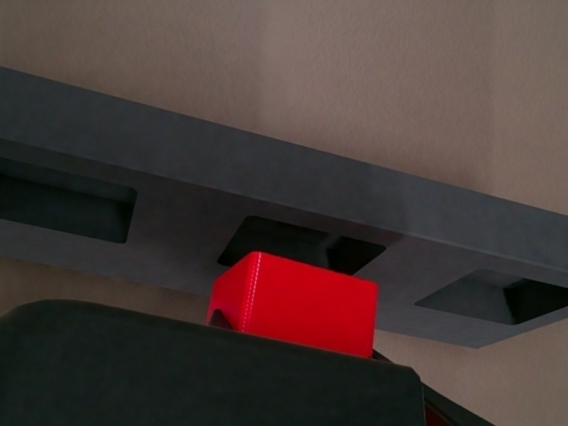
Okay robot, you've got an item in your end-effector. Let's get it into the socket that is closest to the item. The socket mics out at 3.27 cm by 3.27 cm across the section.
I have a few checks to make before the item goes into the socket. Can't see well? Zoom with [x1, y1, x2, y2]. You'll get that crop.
[130, 106, 450, 426]
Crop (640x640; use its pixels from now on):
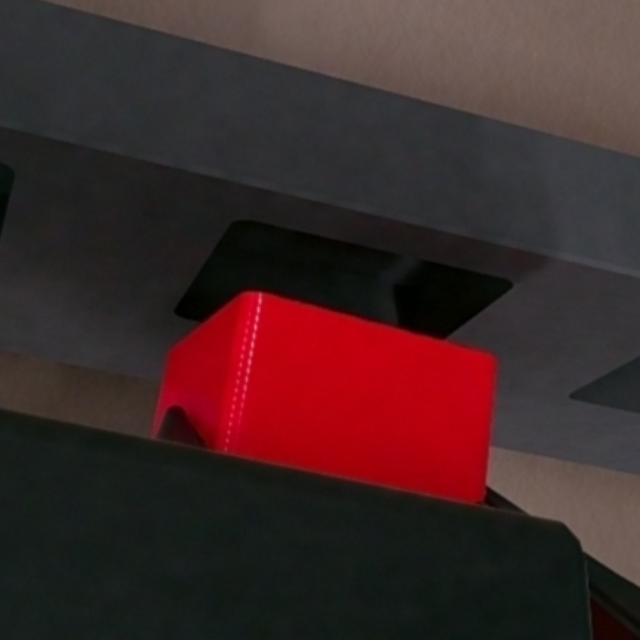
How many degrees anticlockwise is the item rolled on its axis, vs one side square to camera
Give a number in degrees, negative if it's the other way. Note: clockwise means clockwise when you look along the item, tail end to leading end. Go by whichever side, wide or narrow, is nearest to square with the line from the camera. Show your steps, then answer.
Across its leading end, its midline runs from (202, 322) to (439, 383)
Square to the camera, that would run from (196, 334) to (453, 372)
So it's rolled about 21° clockwise
=> -21
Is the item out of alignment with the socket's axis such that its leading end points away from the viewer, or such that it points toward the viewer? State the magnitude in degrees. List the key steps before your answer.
Leading end at (324, 353)
10 mm back along its center line: (312, 437)
If it were straight, that would be at (315, 436)
The difference has a component of 1.2 px away from the viewer
At about 2.42 px/mm, that's 1.2 / 2.42 = 0.5 mm
Its tail end leans asin(0.5 / 10) = 3° that way, so its leading end points toward the viewer
=> 3° toward
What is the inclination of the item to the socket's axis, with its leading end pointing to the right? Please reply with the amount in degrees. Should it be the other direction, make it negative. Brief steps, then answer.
Leading end at (324, 353)
10 mm back along its center line: (312, 437)
If it were straight, that would be at (315, 436)
The difference has a component of 3.2 px to the left
At about 8.85 px/mm, that's 3.2 / 8.85 = 0.4 mm
Its tail end leans asin(0.4 / 10) = 2° that way, so its leading end points to the right
=> 2
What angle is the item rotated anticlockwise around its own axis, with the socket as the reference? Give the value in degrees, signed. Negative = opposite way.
-5
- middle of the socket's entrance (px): (332, 300)
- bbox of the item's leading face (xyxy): [165, 286, 503, 405]
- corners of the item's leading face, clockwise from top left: (165, 351), (246, 286), (503, 355), (385, 405)
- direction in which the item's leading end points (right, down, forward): [0.14, -0.91, 0.39]
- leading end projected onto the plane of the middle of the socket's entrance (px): (329, 299)
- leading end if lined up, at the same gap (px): (327, 353)
